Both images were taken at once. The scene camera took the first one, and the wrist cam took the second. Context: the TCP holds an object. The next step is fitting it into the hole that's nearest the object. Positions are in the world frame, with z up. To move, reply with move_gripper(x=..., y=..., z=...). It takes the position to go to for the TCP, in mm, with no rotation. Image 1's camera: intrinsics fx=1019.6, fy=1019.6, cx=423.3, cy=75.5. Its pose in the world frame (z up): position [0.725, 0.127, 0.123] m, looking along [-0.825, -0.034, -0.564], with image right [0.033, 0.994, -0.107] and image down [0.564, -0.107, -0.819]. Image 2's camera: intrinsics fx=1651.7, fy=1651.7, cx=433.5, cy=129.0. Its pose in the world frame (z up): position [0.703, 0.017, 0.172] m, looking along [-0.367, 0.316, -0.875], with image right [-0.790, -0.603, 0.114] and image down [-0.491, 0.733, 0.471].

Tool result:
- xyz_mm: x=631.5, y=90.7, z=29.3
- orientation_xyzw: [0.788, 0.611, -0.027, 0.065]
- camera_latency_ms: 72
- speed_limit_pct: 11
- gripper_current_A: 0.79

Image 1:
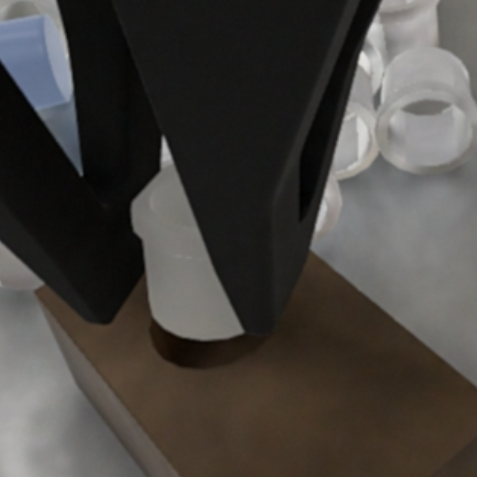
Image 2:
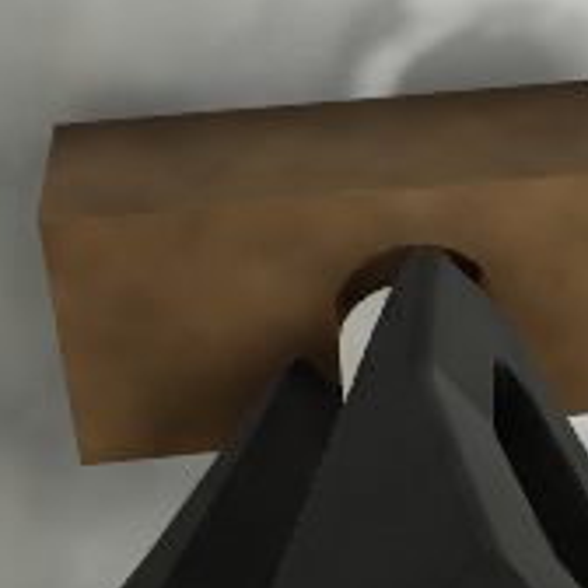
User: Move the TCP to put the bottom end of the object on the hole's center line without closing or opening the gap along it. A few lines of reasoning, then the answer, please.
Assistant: Now at x=631.5, y=90.7, z=29.3
Move by x=0.0, y=-0.4, z=0.0
x: 631.5 + 0.0 = 631.5
y: 90.7 - 0.4 = 90.3
z: 29.3 + 0.0 = 29.3
=> move_gripper(x=631.5, y=90.3, z=29.3)
